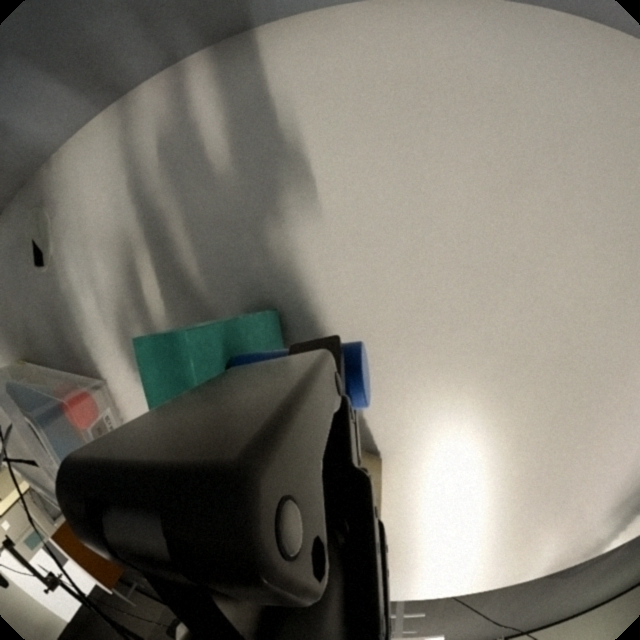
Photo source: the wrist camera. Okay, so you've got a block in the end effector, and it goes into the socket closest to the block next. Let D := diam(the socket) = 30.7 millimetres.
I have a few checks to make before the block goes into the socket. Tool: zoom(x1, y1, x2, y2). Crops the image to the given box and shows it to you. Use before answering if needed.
zoom(170, 250, 420, 500)
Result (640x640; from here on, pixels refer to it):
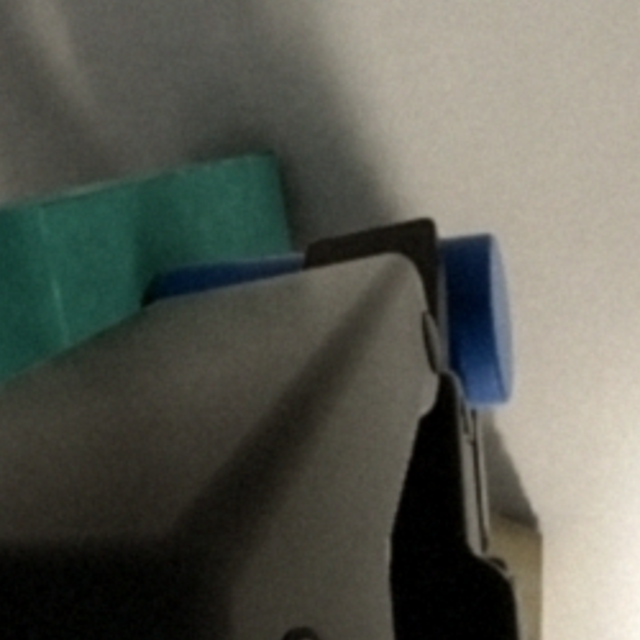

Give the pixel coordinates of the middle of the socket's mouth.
[180, 343]

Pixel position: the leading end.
[186, 342]

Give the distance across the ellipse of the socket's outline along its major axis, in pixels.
156

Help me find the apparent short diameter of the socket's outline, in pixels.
78

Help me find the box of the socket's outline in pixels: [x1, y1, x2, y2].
[137, 265, 216, 421]

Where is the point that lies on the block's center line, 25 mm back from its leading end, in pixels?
[307, 335]

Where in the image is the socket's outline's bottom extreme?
[186, 421]

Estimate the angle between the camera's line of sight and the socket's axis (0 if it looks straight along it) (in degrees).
60.0

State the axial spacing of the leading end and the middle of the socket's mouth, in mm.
2.6

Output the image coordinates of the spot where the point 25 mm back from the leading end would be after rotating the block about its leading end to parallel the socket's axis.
[307, 335]

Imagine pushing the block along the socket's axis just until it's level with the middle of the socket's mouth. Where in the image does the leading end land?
[174, 343]
